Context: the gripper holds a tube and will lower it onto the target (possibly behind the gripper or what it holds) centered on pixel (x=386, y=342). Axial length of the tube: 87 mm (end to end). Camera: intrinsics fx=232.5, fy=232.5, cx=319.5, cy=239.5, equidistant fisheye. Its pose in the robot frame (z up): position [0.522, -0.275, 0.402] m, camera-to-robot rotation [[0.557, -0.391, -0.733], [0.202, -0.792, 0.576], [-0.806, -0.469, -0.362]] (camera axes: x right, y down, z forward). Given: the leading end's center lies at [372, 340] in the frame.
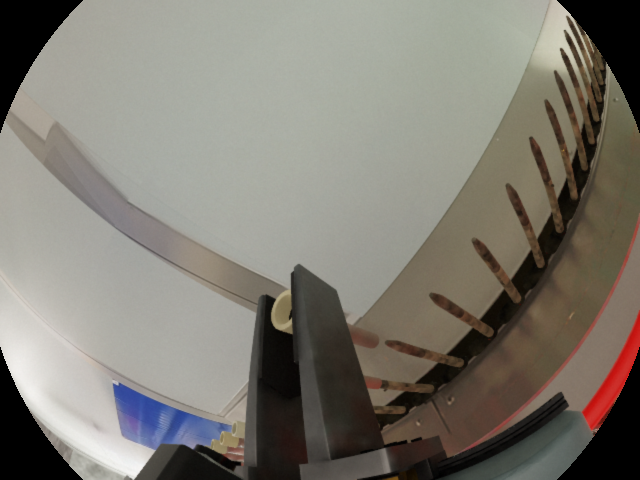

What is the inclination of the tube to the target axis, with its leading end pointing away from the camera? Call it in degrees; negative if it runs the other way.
15
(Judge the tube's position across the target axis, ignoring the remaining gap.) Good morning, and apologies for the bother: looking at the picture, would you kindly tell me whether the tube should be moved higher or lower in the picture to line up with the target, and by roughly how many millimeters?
Higher, by 2 mm
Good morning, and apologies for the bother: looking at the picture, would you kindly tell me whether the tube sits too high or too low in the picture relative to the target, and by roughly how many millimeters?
Too low, by 2 mm
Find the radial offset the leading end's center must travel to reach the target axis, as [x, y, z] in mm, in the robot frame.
[1.3, 1.8, 0.0]
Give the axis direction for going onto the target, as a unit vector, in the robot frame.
[0.00, 0.00, -1.00]
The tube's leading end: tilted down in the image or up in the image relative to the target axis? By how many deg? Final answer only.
0°
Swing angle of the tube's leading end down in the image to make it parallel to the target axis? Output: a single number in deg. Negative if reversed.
0
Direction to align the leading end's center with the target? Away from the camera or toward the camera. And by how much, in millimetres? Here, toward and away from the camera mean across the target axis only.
1 mm toward
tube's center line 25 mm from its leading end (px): [354, 334]
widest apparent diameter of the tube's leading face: 16 px
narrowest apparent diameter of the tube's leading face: 13 px
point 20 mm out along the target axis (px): [369, 336]
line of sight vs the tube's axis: 31°
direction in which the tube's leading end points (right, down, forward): [0.66, 0.48, 0.58]
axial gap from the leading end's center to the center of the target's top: 15 mm
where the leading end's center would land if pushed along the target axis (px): [385, 344]
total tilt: 15°
